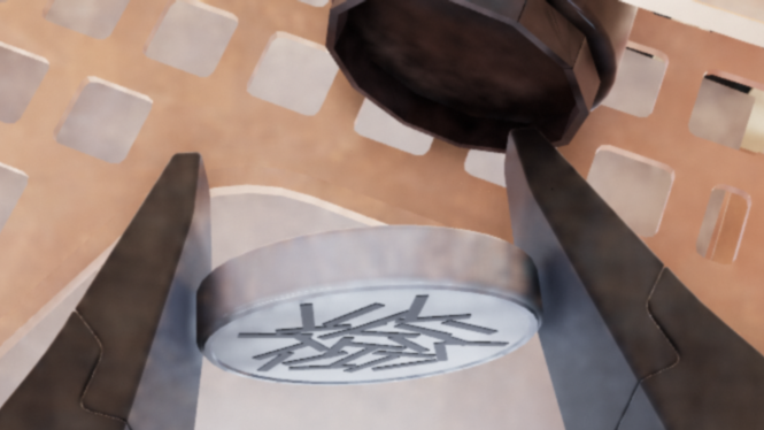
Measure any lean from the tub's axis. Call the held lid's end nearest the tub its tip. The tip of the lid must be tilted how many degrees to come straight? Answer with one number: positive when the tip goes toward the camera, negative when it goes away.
+3.6°
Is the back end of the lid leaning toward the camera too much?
Yes
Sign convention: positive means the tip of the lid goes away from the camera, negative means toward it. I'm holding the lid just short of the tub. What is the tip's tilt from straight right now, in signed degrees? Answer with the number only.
3.6
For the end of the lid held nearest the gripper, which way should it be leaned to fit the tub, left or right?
left
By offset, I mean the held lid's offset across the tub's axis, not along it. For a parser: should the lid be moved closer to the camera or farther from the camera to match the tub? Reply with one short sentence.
It should be moved closer to the camera.
